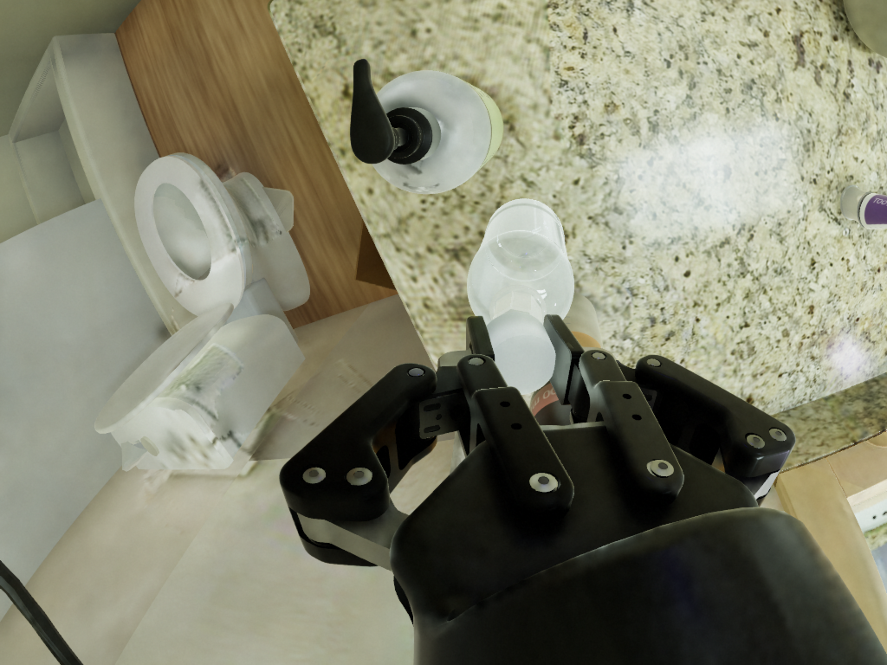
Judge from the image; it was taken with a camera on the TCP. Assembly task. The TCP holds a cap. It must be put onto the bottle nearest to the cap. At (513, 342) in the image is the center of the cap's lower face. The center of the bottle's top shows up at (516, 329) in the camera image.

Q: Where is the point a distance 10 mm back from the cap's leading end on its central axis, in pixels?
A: (517, 355)
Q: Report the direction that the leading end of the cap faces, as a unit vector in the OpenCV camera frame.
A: [-0.03, -0.48, 0.88]
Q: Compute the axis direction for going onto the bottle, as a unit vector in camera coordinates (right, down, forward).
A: [0.21, -0.49, 0.84]
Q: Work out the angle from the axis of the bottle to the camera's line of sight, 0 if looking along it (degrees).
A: 29
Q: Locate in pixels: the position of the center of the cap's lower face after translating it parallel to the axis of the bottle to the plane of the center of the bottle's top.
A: (515, 326)
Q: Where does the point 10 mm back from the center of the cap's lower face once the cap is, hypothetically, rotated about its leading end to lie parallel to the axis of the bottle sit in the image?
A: (511, 355)
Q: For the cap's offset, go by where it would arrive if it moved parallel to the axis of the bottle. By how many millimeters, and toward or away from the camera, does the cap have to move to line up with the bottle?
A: 2 mm away from the camera.
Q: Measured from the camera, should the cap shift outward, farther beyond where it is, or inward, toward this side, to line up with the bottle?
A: Outward
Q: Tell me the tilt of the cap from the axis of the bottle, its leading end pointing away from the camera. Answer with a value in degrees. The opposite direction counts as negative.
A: 2
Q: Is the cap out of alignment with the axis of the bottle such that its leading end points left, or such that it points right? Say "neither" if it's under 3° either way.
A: Left
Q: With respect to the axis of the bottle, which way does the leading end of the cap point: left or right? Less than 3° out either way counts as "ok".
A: Left
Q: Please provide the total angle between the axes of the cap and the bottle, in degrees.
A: 14
